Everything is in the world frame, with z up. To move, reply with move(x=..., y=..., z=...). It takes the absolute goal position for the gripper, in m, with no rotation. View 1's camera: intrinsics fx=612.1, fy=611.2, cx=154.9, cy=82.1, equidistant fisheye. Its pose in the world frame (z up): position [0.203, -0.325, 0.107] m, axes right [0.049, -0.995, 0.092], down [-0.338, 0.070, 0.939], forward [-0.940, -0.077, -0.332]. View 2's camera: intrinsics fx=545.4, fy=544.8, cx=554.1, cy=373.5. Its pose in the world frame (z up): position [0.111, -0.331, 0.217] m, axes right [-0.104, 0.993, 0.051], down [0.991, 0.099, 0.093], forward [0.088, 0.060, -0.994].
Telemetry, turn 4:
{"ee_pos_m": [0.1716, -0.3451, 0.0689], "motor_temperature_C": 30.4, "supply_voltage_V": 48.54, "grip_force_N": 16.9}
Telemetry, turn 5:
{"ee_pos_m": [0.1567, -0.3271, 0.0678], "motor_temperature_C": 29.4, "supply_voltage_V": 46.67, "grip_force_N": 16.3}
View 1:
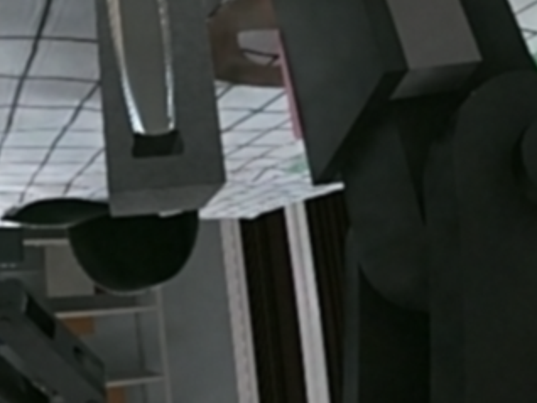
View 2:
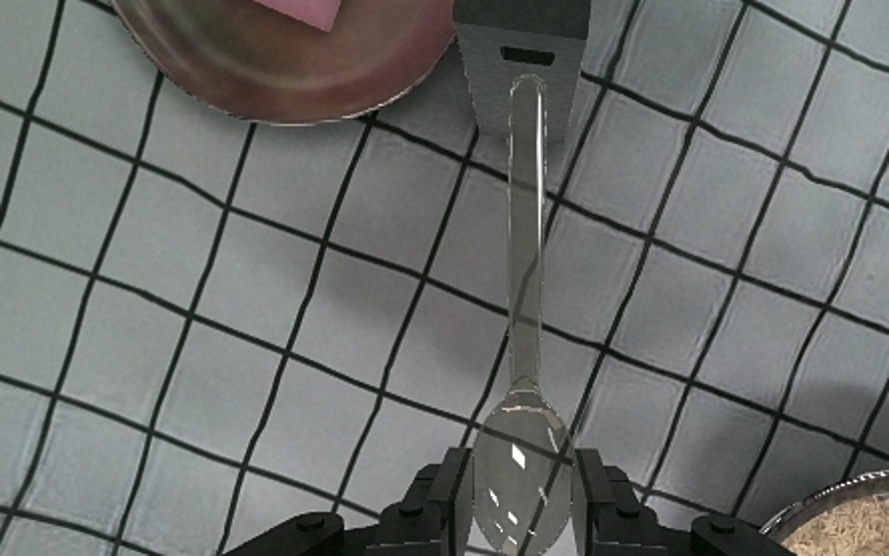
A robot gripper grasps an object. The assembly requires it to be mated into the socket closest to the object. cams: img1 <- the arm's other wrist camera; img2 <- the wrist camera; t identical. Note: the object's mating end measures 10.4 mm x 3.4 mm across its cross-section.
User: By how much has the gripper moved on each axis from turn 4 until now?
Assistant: [-0.0149, 0.0180, -0.0011]
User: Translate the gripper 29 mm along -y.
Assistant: move(x=0.1567, y=-0.3561, z=0.0678)
